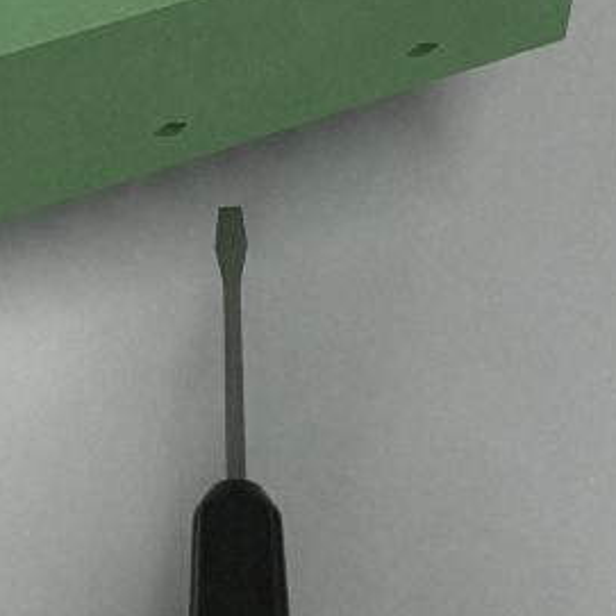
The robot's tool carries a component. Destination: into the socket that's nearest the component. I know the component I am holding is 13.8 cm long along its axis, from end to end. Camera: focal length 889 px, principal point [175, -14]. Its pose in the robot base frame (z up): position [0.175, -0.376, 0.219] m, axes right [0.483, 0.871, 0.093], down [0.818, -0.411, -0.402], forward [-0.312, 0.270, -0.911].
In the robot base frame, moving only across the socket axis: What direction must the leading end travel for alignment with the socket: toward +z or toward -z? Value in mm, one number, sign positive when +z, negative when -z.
2.1
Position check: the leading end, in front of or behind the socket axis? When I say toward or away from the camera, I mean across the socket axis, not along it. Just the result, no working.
behind
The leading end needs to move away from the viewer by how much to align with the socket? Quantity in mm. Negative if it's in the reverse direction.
-3.5
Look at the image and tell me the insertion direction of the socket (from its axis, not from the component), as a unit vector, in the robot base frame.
[-0.85, 0.21, -0.49]
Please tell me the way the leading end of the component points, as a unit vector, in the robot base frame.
[-0.75, 0.50, -0.44]
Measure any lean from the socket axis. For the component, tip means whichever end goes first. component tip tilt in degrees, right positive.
17
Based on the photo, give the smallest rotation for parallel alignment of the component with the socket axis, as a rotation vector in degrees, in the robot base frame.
[-9, 0, 15]
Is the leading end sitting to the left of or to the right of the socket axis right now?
right
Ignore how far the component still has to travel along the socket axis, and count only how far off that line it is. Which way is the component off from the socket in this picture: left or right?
right
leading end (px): [230, 206]
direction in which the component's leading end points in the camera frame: [0.03, -0.64, 0.77]
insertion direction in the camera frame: [-0.27, -0.59, 0.76]
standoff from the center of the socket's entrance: 18.6 mm
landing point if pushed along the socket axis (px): [199, 131]
